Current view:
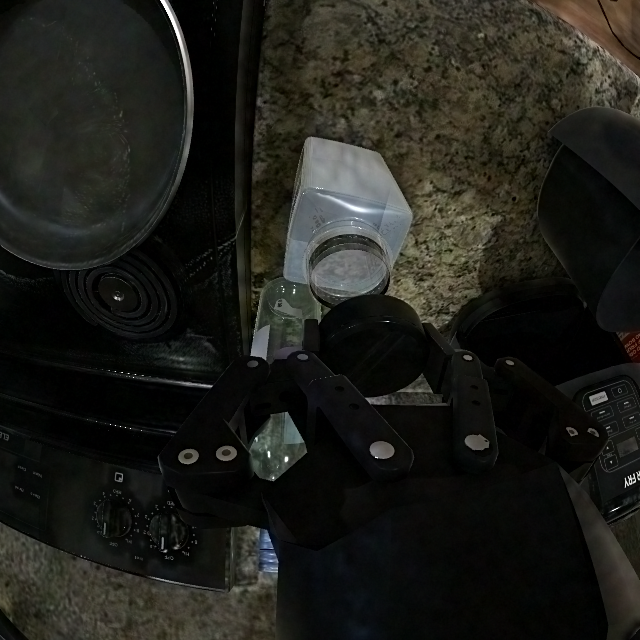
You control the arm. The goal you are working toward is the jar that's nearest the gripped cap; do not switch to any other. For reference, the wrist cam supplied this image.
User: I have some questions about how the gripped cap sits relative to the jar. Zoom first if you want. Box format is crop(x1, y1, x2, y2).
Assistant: crop(250, 180, 440, 370)
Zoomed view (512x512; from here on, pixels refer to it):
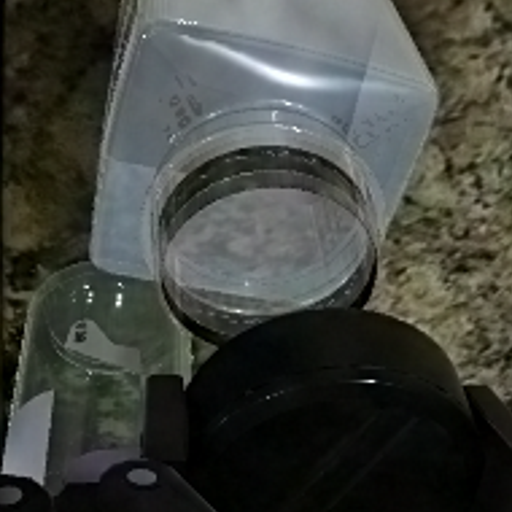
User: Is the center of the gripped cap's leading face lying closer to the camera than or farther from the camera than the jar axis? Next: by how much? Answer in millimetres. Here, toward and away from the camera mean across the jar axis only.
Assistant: Farther, 8.4 mm
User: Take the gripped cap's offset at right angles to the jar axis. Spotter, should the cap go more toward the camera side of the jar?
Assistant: Yes
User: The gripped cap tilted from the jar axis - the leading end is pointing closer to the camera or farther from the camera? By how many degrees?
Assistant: Farther, 6°
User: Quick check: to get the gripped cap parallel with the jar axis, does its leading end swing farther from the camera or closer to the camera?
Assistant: Closer
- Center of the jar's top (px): x=270, y=277
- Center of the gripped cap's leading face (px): x=321, y=421
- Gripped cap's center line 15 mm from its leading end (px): x=331, y=479
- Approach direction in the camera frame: [-0.01, -0.72, 0.69]
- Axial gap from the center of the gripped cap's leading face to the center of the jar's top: 34.0 mm
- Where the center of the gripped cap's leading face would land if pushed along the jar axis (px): x=303, y=302
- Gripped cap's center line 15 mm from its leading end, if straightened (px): x=330, y=485
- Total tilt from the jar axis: 6°
